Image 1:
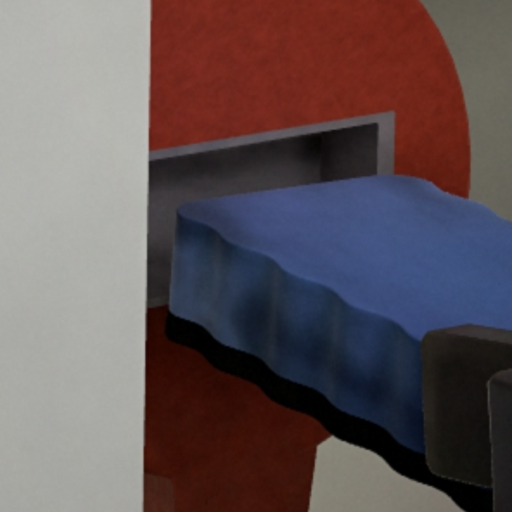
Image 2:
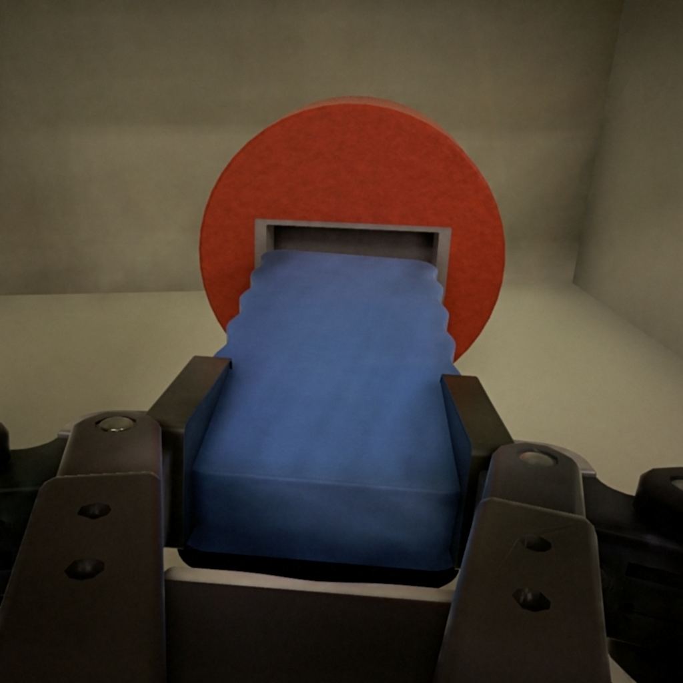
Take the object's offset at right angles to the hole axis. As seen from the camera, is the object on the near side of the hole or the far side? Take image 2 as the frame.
far
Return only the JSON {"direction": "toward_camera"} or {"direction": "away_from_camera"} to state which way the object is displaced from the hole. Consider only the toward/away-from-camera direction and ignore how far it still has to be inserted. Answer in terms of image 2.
{"direction": "away_from_camera"}
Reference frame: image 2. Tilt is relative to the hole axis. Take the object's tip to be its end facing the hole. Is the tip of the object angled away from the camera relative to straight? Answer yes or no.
no
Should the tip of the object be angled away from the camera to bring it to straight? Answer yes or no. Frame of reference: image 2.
yes
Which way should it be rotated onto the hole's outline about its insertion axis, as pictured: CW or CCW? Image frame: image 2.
CCW
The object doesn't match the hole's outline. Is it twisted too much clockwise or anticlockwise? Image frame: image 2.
clockwise
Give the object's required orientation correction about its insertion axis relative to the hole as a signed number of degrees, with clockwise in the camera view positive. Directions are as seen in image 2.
-2°
